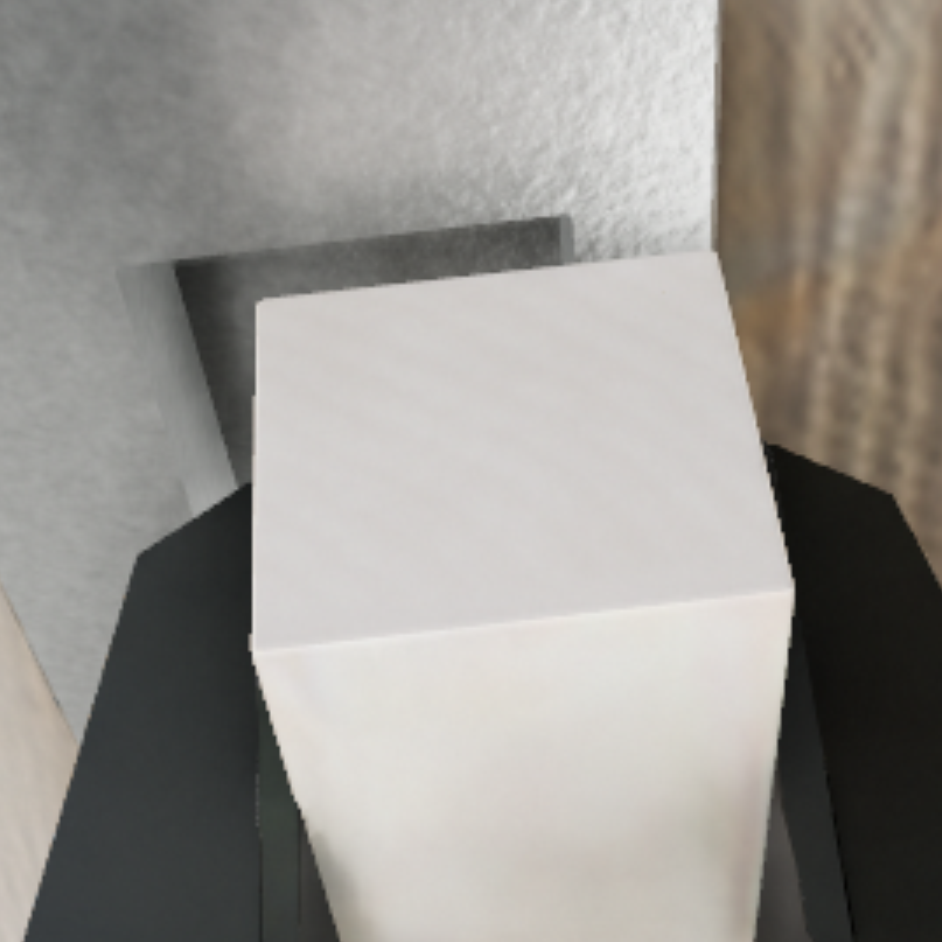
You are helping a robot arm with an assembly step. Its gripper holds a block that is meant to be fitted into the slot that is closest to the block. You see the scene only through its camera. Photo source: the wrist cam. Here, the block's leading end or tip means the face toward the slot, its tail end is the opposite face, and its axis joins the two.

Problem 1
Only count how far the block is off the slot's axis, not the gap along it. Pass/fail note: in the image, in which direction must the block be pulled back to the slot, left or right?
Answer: Left
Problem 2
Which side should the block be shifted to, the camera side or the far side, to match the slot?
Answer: The far side, 2.6 mm.
